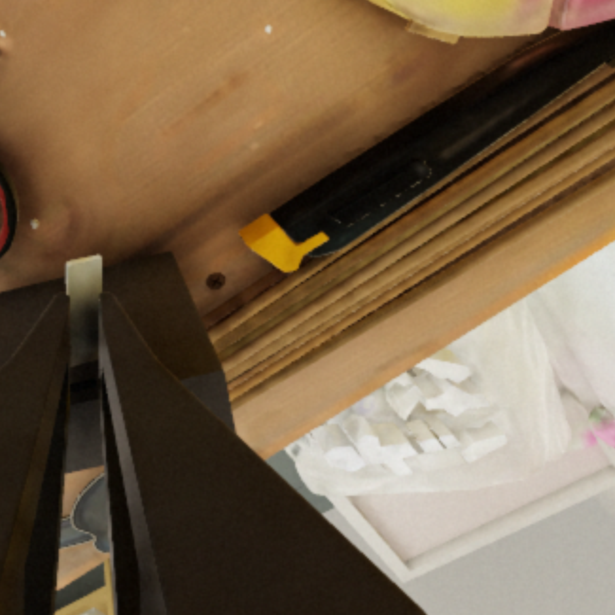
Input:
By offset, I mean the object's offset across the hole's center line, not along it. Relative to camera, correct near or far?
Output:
Near
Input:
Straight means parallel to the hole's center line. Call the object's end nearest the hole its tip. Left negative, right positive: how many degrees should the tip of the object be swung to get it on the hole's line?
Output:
13°
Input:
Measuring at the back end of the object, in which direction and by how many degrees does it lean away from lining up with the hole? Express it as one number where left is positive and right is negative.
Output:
-13°
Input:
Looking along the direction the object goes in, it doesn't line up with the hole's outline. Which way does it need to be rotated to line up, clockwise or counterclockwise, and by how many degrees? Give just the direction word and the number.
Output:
clockwise 13
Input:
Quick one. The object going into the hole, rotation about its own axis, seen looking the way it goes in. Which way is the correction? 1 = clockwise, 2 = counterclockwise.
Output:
1
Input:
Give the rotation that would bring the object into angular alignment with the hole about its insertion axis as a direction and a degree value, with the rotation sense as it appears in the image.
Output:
clockwise 13 deg
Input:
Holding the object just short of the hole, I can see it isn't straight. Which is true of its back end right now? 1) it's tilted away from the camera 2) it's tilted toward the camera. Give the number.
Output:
2
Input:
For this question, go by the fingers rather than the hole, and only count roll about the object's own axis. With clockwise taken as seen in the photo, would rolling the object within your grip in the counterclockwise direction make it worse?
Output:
Yes
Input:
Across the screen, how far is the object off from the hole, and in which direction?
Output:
3.6 mm to the right
